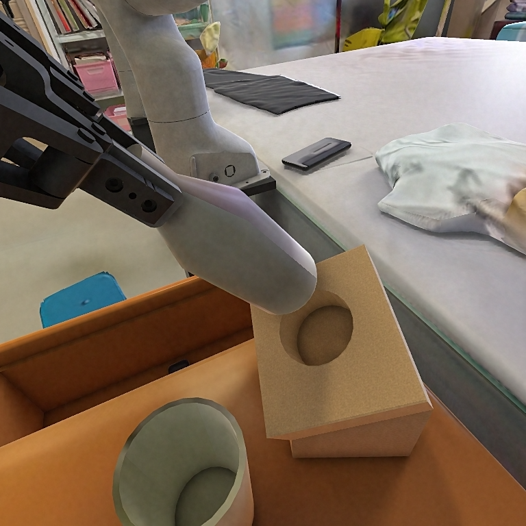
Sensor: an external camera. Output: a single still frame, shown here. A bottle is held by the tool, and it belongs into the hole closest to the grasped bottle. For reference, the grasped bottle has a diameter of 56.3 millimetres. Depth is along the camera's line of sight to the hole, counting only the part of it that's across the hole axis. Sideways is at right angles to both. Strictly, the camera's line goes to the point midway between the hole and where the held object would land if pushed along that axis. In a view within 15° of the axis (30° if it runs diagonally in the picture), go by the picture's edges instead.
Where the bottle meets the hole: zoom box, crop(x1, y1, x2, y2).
crop(140, 150, 450, 460)
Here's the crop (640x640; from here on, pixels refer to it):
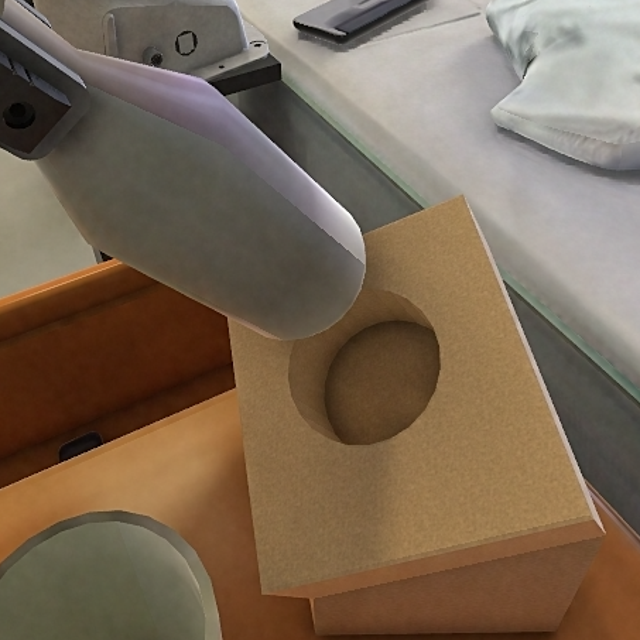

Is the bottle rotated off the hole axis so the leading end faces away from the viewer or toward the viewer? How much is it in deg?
1° toward

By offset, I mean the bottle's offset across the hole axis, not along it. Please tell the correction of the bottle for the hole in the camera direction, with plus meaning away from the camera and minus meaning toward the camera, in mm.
-31.8 mm

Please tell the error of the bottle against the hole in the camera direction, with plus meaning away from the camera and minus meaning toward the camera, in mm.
+31.8 mm

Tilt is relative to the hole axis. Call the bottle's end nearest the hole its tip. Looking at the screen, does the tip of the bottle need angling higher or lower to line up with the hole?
Lower
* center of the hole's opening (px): (360, 363)
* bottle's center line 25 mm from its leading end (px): (271, 249)
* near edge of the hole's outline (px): (418, 417)
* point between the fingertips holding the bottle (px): (23, 76)
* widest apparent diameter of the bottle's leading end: 134 px
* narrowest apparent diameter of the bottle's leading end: 108 px
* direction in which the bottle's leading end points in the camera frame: [0.55, 0.39, 0.74]
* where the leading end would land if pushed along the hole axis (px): (326, 293)
